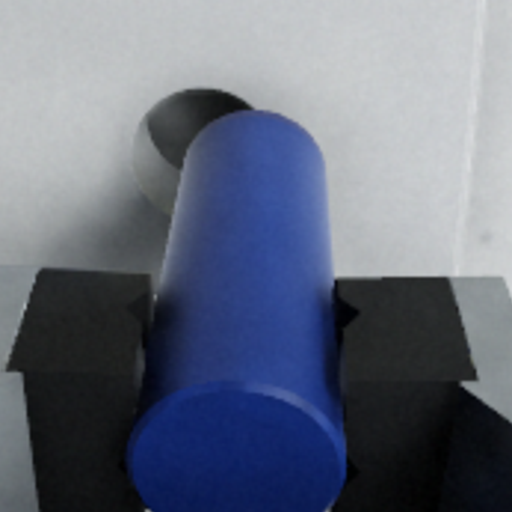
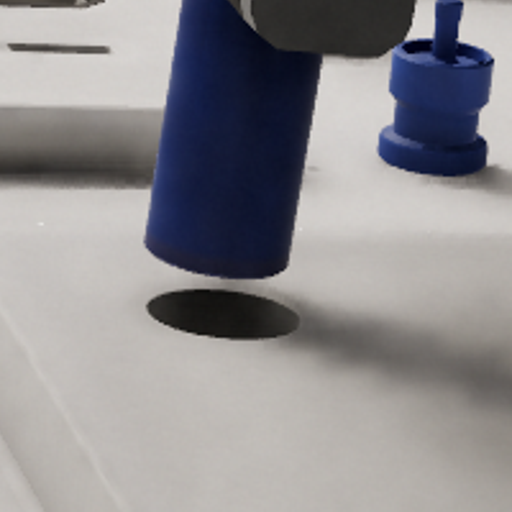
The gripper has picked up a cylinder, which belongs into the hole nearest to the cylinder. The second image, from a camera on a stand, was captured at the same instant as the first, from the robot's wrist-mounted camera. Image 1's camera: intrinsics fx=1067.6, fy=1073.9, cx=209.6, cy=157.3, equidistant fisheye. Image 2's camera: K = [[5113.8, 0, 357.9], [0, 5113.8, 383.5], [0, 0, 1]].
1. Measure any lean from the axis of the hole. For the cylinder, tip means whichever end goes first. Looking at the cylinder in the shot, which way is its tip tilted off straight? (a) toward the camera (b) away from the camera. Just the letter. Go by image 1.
a
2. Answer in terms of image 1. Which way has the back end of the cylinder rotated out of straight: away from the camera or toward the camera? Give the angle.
Away from the camera, 3.4°
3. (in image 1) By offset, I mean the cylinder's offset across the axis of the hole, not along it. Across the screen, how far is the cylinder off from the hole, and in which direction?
6.2 mm to the right
